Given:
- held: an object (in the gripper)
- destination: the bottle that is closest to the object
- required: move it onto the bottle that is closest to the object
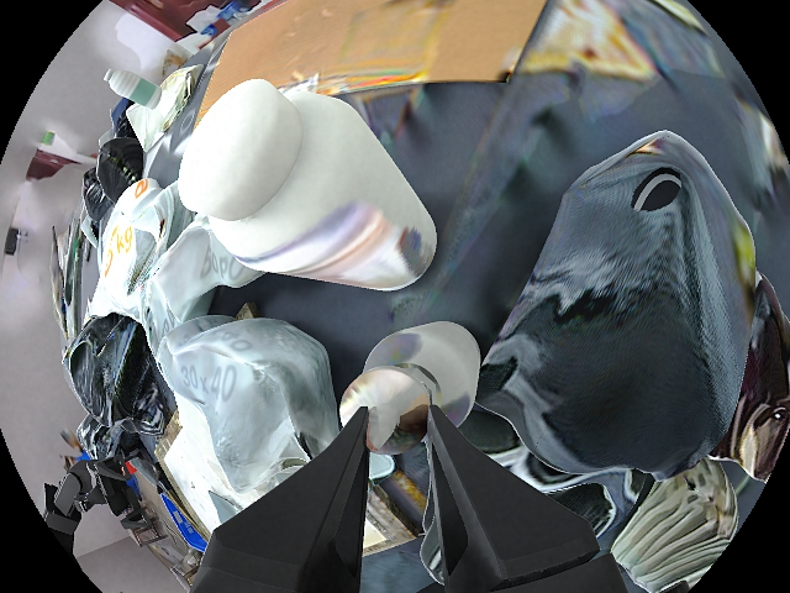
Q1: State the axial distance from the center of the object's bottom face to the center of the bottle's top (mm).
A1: 6.9 mm

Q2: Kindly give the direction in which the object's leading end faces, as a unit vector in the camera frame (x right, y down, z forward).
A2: [0.09, 0.07, 0.99]

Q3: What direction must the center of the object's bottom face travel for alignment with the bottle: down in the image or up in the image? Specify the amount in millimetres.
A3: down, 0.7 mm

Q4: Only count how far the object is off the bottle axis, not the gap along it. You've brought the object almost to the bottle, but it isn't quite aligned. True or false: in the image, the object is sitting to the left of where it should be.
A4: True

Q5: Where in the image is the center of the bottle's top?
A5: (401, 403)

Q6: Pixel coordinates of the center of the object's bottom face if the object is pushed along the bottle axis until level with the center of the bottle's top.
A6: (393, 401)

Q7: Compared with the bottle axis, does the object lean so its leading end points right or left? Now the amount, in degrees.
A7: left, 13°

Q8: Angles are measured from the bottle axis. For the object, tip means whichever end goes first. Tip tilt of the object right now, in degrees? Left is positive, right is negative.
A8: +13°

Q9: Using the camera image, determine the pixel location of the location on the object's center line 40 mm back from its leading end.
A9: (374, 443)

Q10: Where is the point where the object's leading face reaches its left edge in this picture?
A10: (347, 403)

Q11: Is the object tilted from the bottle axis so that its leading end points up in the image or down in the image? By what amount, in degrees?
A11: down, 2°

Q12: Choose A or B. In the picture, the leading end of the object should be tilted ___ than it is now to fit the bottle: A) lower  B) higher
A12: B

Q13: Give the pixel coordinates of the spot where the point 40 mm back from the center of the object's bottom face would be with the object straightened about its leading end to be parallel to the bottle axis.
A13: (347, 443)

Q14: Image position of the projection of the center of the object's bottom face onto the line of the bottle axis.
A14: (396, 408)

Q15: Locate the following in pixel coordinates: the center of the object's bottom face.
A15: (388, 405)
